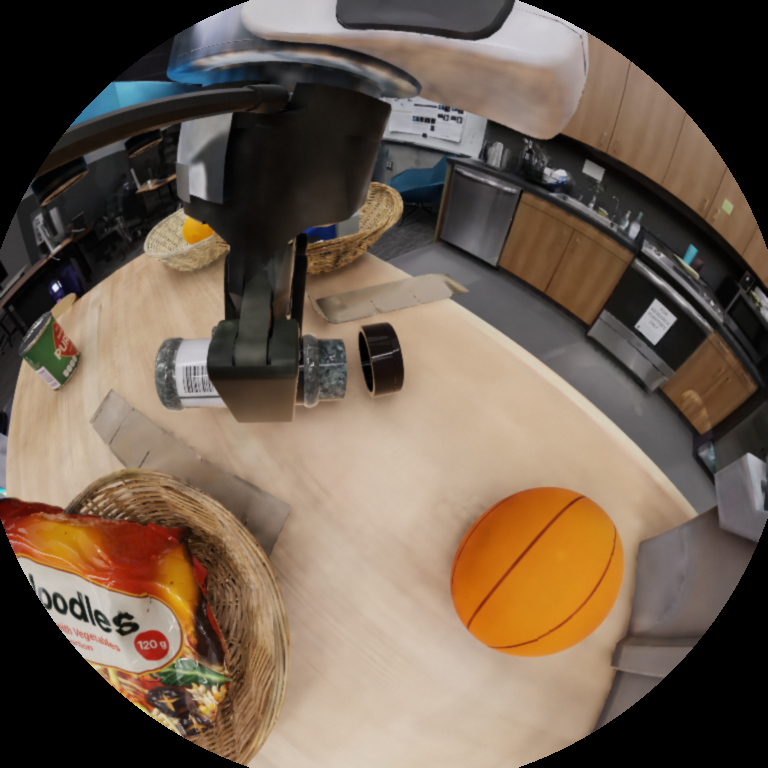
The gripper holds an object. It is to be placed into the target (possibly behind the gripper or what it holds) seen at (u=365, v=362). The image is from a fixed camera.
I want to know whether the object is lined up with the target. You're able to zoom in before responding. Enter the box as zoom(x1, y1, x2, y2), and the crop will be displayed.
zoom(70, 200, 380, 510)
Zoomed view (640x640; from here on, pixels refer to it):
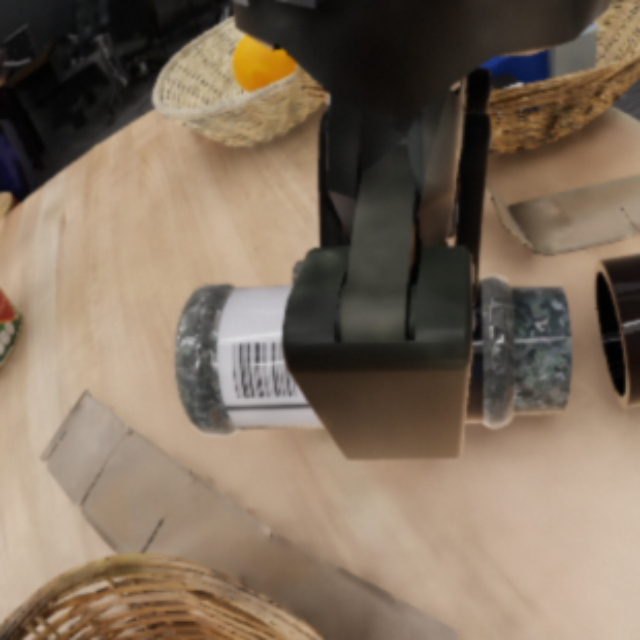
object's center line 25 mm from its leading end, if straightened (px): (483, 364)
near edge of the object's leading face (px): (571, 348)

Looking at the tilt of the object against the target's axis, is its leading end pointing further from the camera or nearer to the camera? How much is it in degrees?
7° further

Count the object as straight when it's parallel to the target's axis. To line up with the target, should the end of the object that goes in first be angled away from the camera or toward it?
toward
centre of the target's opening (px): (609, 334)
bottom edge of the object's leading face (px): (560, 412)
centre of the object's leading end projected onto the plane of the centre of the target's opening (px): (610, 339)
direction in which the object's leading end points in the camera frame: [0.94, -0.03, 0.33]
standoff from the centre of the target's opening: 17 mm

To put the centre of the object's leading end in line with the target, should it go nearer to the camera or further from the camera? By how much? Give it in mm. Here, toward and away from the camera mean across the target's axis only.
Unclear from this view: probably between 11 mm nearer and 8 mm further. A closer look or another angle would help.

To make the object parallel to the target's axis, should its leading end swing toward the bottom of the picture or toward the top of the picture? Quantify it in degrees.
10° up

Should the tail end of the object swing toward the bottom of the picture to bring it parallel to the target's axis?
yes
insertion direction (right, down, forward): [0.96, -0.19, 0.20]
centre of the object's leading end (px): (558, 349)
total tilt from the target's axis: 12°
